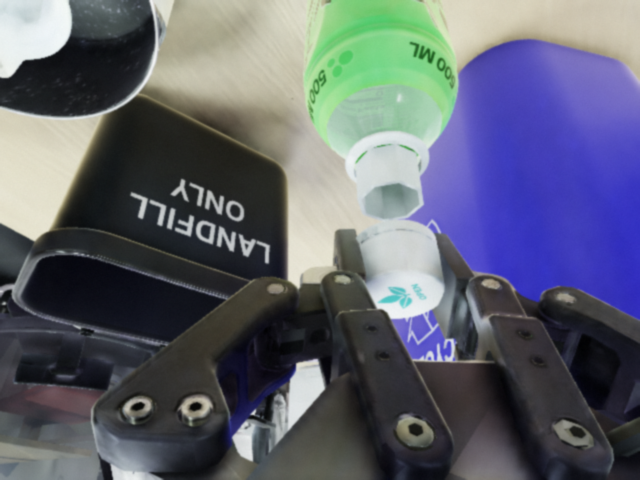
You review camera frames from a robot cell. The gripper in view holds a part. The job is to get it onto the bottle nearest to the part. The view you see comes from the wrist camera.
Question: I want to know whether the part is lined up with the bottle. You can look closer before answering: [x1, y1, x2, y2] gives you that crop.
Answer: [330, 150, 530, 350]
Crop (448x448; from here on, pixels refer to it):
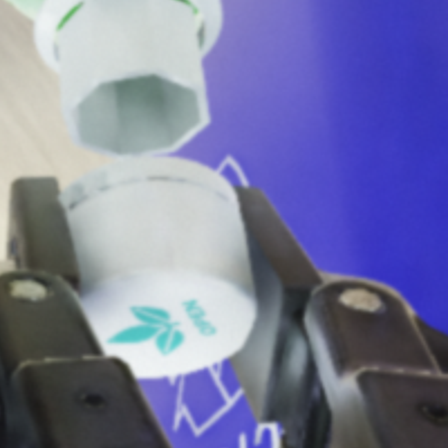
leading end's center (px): (141, 217)
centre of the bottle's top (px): (136, 117)
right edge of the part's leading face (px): (238, 206)
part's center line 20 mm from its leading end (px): (155, 325)
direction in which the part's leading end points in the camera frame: [0.00, -0.78, 0.63]
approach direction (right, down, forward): [0.01, -0.84, 0.54]
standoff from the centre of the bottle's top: 16.4 mm
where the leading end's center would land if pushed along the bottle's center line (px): (134, 133)
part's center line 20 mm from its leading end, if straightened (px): (152, 332)
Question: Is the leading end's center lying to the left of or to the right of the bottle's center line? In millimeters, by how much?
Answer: left, 0.6 mm
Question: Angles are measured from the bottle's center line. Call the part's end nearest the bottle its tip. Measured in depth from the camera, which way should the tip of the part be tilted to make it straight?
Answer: Toward the camera
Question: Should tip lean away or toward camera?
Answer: toward
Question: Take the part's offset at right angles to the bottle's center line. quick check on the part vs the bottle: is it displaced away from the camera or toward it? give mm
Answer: away from the camera, 4.4 mm
